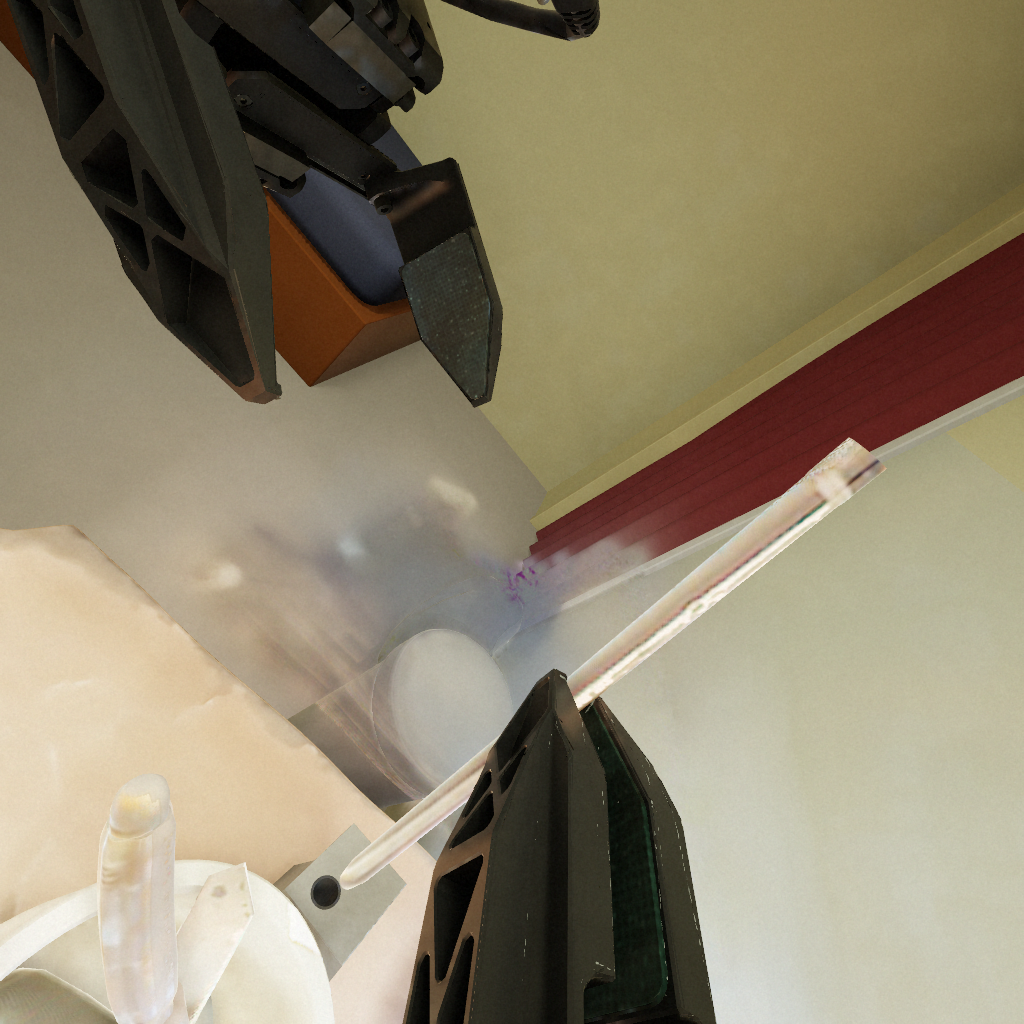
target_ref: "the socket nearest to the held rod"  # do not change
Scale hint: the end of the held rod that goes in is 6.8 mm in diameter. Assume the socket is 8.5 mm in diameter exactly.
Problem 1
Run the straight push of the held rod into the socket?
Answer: Not yet. Tilt the held rod's back end 8° left and 4° up in the image, pivoting on its leading end. Shift the held rod 1 mm right and 12 mm up in the image. Then slide it straight in.
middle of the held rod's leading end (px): (347, 879)
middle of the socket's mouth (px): (325, 892)
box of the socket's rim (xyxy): [313, 878, 338, 906]
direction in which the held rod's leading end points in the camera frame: [-0.61, 0.68, 0.40]
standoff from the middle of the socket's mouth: 32 mm
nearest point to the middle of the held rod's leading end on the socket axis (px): (362, 840)
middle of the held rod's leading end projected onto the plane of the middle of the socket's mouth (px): (309, 932)
